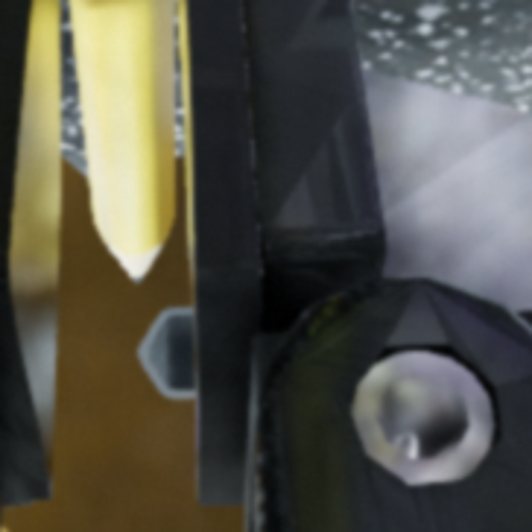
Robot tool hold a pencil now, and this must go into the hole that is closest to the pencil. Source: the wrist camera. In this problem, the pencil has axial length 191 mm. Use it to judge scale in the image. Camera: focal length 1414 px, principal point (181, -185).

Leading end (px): (138, 281)
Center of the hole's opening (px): (192, 351)
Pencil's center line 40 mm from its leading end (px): (127, 91)
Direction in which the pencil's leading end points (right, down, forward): [0.00, 0.63, 0.78]
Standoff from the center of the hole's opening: 6 mm
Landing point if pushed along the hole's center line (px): (140, 315)

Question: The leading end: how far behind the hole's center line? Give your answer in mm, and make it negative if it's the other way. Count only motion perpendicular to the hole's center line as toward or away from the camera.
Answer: 4

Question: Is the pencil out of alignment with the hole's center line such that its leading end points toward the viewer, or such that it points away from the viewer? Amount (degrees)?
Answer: Away, 14 degrees

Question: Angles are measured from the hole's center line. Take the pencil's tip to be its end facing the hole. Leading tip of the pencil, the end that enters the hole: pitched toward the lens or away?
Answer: Away
